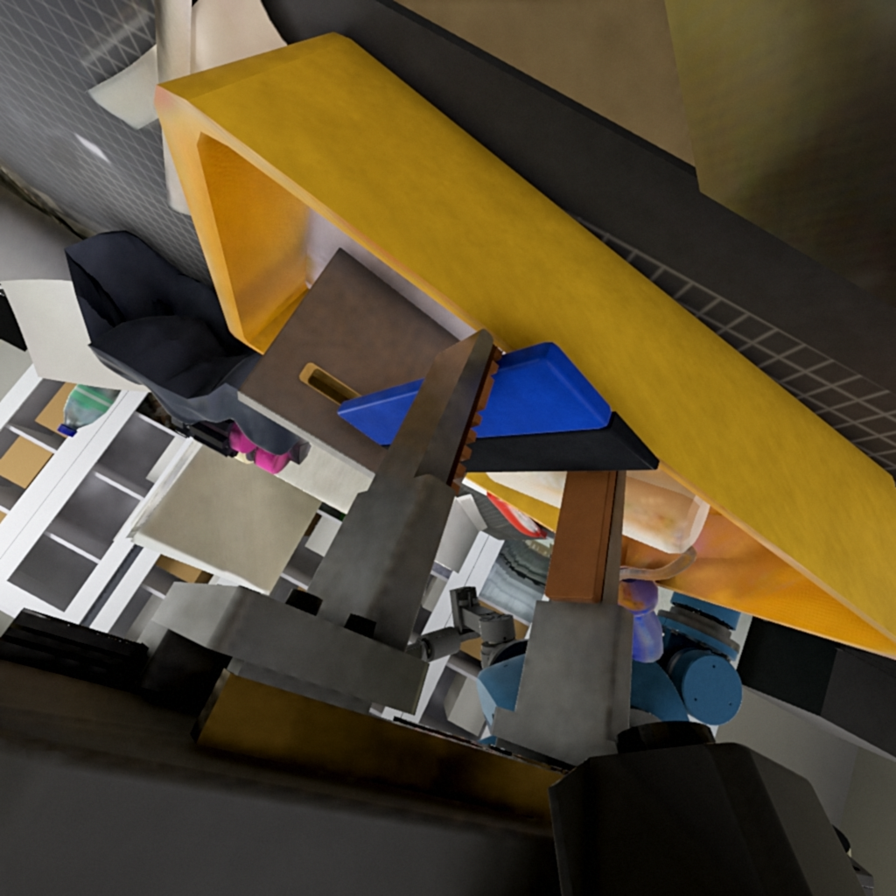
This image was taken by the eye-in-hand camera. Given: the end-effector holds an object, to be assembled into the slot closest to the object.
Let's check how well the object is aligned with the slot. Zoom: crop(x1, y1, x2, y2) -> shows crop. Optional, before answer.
crop(230, 280, 720, 770)
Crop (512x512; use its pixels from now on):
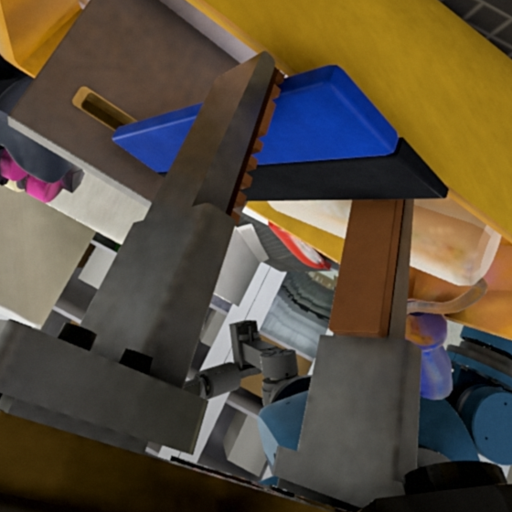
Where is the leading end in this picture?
(162, 169)
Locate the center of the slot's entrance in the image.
(140, 135)
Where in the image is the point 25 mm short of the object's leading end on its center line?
(201, 165)
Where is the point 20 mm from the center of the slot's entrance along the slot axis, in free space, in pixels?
(153, 128)
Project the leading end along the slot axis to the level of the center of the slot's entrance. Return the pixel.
(155, 170)
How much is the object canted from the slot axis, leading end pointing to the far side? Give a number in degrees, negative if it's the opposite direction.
-14
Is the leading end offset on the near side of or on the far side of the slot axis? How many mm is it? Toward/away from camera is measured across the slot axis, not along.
2 mm to the far side
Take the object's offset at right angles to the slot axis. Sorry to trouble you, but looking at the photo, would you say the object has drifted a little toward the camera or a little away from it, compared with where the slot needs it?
away
